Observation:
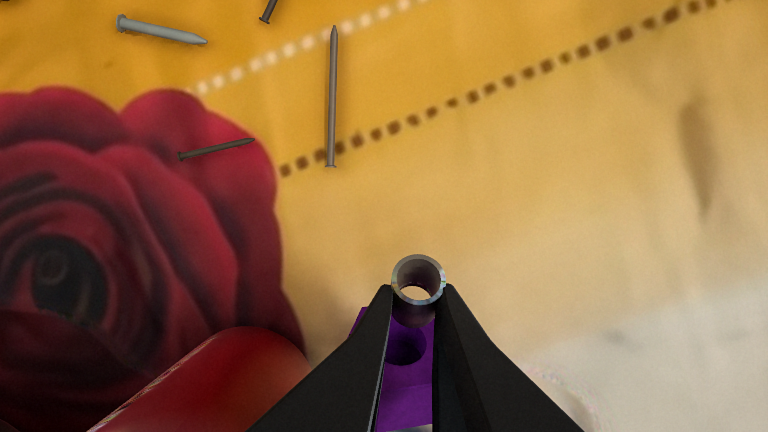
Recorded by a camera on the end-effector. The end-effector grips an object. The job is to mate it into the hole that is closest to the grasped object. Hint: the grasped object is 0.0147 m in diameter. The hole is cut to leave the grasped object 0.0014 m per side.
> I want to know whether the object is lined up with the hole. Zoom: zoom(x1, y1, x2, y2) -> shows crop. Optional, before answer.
zoom(310, 180, 490, 360)
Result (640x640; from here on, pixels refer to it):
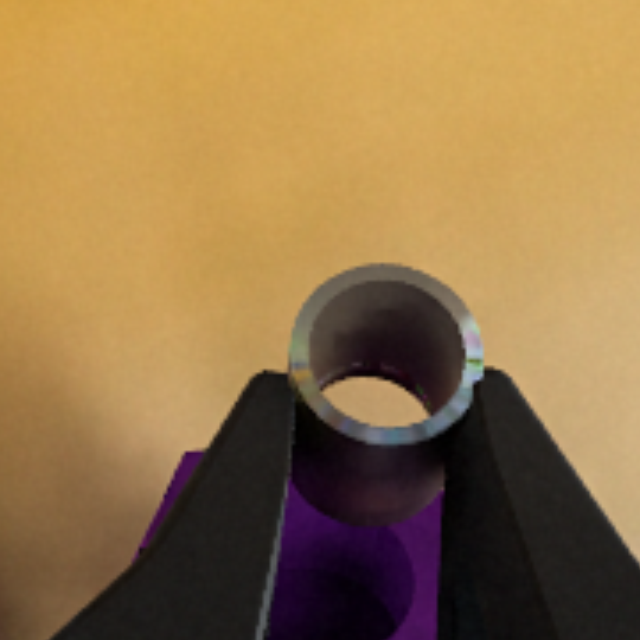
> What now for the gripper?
Tilt the object's tail end 21° away from the camera, pivoting on its leading end. Move the object 3 mm left and 2 mm towards the camera. Then slide it straight in.
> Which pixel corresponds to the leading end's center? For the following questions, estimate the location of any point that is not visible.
(366, 442)
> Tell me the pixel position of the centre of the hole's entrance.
(317, 575)
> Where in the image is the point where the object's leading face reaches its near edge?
(355, 526)
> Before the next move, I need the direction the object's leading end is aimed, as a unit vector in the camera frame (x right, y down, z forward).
[-0.02, 0.50, 0.87]
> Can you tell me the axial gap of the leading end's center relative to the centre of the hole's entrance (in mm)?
16
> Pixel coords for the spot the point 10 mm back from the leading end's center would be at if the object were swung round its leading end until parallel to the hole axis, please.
(378, 362)
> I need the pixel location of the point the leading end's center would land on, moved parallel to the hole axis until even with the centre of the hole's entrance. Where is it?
(350, 558)
